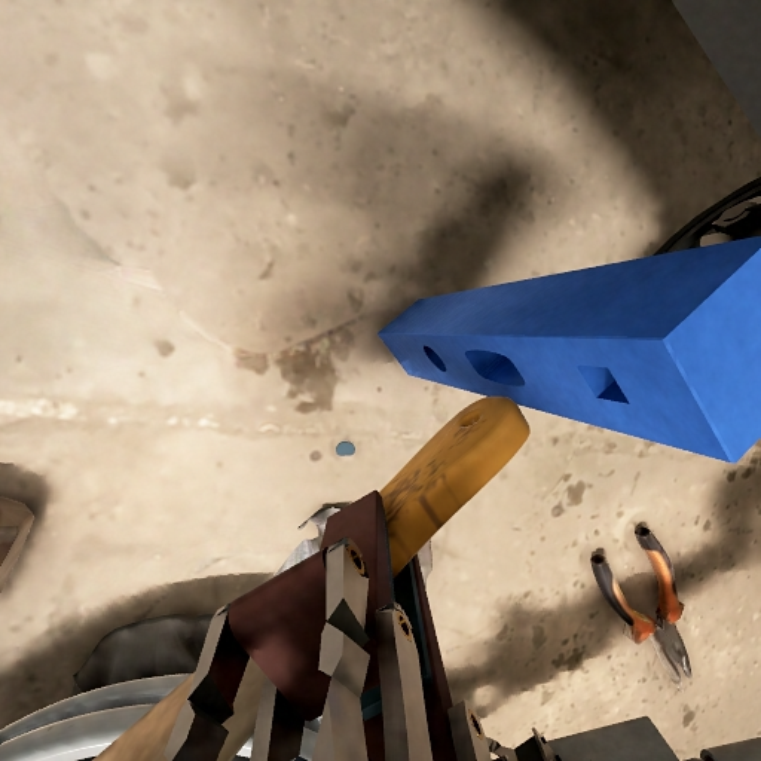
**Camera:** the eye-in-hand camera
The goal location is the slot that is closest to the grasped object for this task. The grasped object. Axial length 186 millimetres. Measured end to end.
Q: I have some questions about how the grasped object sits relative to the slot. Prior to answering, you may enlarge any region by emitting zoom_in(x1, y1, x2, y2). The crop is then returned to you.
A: zoom_in(380, 270, 660, 550)
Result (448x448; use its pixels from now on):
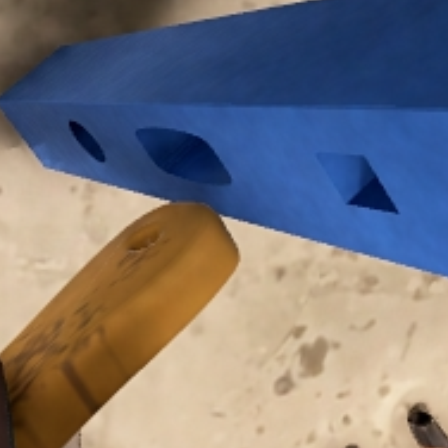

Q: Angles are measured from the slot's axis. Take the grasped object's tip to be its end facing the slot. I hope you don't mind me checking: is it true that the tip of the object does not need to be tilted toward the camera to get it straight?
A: No

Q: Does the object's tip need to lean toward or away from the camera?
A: It needs to lean toward the camera.

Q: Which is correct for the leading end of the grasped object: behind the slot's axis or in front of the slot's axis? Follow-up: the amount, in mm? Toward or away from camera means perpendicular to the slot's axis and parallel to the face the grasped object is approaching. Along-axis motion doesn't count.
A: behind, 6.0 mm
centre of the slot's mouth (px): x=179, y=155
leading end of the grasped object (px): x=200, y=223
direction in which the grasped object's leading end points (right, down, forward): [0.70, -0.58, 0.42]
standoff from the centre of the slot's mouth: 6.3 mm
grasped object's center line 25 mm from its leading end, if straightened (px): x=129, y=287
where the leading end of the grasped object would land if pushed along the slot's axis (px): x=218, y=207
